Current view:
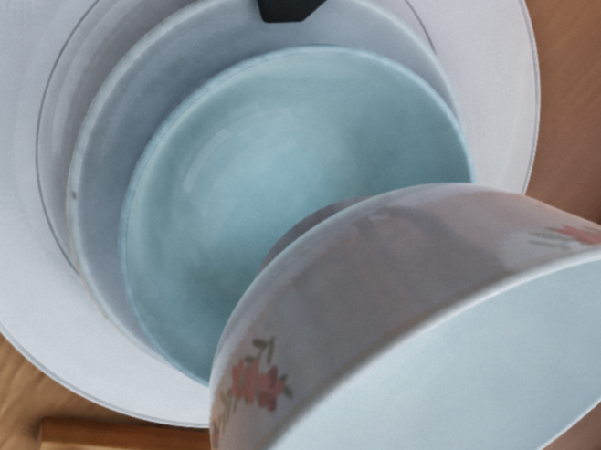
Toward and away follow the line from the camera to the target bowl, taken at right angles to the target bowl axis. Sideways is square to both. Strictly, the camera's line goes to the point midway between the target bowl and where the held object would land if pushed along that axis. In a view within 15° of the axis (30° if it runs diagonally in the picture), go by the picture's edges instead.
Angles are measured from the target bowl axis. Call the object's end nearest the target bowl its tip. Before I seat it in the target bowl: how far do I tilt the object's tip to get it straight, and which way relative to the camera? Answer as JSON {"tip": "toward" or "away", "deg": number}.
{"tip": "away", "deg": 22}
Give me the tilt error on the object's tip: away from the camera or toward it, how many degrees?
Toward the camera, 22°
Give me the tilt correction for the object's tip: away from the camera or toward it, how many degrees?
Away from the camera, 22°
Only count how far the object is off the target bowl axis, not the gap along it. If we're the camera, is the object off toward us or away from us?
away from us
